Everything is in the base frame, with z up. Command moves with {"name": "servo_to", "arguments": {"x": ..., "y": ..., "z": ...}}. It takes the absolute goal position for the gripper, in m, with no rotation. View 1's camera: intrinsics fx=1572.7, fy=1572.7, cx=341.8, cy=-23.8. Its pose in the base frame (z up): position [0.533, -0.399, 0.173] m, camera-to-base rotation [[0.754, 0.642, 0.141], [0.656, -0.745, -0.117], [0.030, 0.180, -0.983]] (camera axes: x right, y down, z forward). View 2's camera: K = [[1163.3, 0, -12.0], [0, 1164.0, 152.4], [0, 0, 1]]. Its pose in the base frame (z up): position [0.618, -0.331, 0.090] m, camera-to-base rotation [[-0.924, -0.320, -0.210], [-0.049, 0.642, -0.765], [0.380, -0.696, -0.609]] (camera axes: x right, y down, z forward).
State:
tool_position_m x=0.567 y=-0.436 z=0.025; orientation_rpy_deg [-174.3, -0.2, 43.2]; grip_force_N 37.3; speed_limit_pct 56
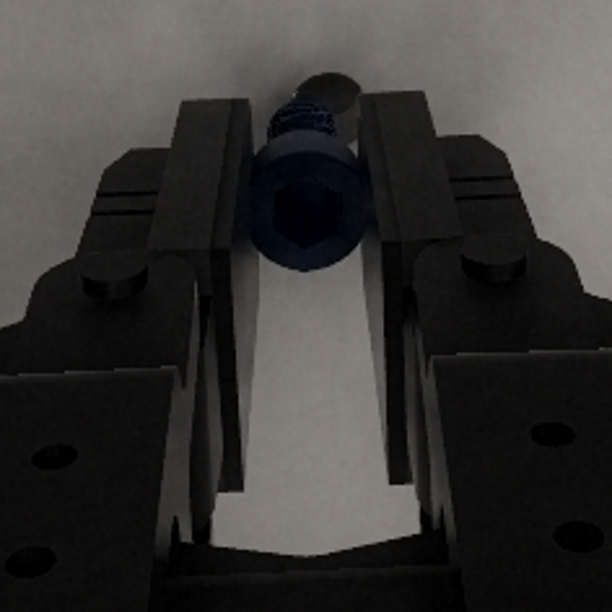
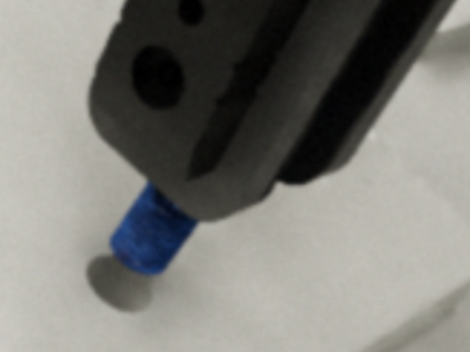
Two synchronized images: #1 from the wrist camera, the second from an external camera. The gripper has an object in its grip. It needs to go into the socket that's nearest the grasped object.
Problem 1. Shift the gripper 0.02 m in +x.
{"name": "servo_to", "arguments": {"x": 0.587, "y": -0.436, "z": 0.025}}
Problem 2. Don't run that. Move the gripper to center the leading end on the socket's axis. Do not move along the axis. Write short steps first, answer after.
Now at x=0.567 y=-0.436 z=0.025
Move by x=0.001 y=0.003 z=0.000
x: 0.567 + 0.001 = 0.568
y: -0.436 + 0.003 = -0.433
z: 0.025 + 0.000 = 0.025
So: {"name": "servo_to", "arguments": {"x": 0.568, "y": -0.433, "z": 0.025}}
